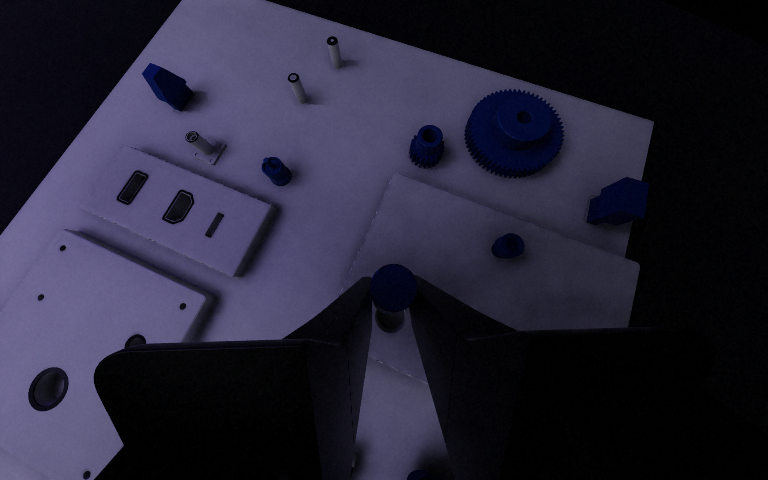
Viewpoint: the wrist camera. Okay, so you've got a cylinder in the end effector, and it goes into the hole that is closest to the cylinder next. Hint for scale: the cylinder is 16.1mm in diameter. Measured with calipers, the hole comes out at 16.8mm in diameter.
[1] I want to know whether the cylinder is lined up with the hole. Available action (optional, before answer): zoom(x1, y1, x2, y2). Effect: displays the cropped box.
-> zoom(340, 250, 440, 350)
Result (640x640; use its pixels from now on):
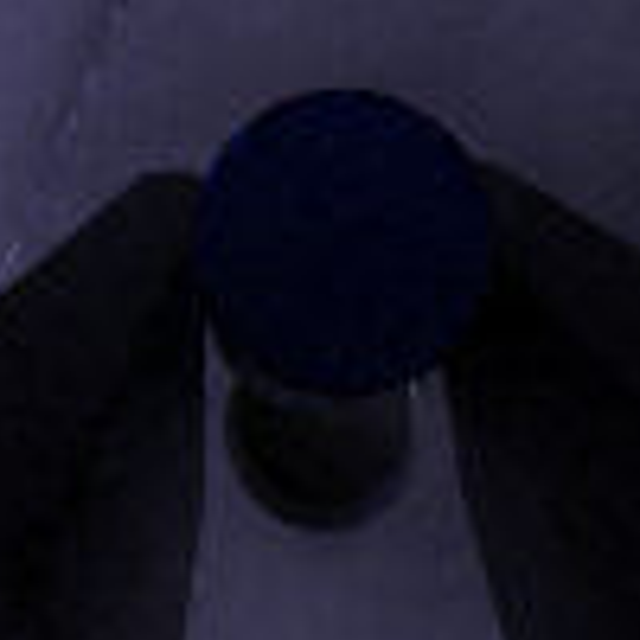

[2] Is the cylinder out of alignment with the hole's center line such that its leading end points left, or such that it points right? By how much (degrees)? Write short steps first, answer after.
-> Leading end at (307, 309)
30 mm back along its center line: (326, 273)
If it were straight, that would be at (304, 320)
The difference has a component of 22.0 px right
At about 15.57 px/mm, that's 22.0 / 15.57 = 1.4 mm
Its back end leans asin(1.4 / 30) = 3° that way, so its leading end points left
Answer: left, 3 deg

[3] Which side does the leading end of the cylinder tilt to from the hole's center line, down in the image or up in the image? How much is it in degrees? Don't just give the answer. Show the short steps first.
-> Leading end at (307, 309)
30 mm back along its center line: (326, 273)
If it were straight, that would be at (304, 320)
The difference has a component of 46.8 px up in the image
At about 15.99 px/mm, that's 46.8 / 15.99 = 2.9 mm
Its back end leans asin(2.9 / 30) = 6° that way, so its leading end points down in the image
Answer: down, 6 deg

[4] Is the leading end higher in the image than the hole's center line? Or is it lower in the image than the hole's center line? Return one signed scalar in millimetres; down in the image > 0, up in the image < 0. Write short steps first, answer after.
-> Leading end at (307, 309), hole at (324, 426)
Gap along the axis ≈ 6.4 mm
Pushed straight in, it lands at (308, 307)
Its miss has a component of 119.2 px up in the image
Scale that way ≈ 11.99 px/mm
Offset = 119.2 / 11.99 = 9.9 mm
Answer: -9.9
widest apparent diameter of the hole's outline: 205 px
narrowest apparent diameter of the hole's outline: 195 px
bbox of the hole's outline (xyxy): [226, 326, 422, 529]
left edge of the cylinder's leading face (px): (210, 308)
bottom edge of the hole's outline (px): (325, 531)
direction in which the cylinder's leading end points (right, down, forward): [-0.02, 0.31, 0.95]
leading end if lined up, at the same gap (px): (324, 434)
